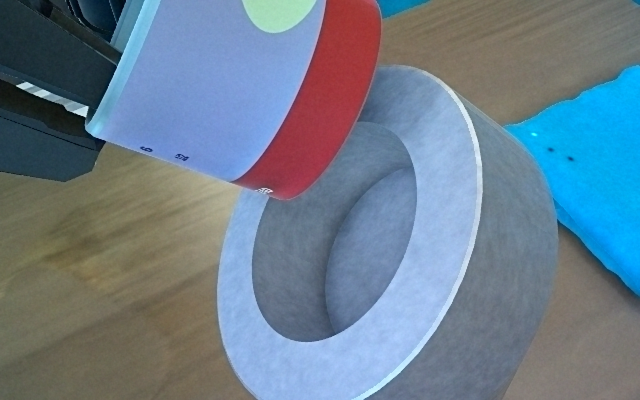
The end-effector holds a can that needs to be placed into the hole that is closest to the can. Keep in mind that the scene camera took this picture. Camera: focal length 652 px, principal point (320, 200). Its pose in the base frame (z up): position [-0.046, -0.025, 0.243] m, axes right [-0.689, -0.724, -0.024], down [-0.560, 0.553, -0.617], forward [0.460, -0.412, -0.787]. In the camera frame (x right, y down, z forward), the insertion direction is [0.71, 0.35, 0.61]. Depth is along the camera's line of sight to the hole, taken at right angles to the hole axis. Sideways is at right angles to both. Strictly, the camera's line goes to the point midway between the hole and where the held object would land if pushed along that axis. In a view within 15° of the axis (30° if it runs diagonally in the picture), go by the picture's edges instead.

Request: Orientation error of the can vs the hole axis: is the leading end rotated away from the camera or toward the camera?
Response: Toward
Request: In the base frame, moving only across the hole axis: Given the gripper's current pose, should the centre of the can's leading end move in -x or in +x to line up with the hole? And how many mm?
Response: -x, 18 mm
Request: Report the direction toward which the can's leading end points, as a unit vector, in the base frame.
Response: [-0.58, -0.60, -0.54]
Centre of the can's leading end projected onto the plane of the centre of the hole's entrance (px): (349, 117)
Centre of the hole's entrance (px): (325, 226)
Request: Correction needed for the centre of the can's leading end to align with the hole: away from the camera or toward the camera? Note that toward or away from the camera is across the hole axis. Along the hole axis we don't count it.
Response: Toward
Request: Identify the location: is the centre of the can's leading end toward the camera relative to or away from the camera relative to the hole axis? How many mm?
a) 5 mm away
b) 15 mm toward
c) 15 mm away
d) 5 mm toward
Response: c
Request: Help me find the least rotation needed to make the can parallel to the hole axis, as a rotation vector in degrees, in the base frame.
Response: [7, -11, 5]
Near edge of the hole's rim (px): (395, 275)
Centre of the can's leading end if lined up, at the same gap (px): (291, 211)
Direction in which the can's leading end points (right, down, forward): [0.85, 0.33, 0.41]
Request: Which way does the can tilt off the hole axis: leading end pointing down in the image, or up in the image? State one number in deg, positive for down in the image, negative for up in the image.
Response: -6
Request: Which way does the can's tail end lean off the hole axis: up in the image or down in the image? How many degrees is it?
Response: Down, 6°
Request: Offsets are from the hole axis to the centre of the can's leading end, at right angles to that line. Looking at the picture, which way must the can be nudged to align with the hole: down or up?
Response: Down
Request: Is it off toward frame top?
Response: Yes
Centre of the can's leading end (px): (318, 97)
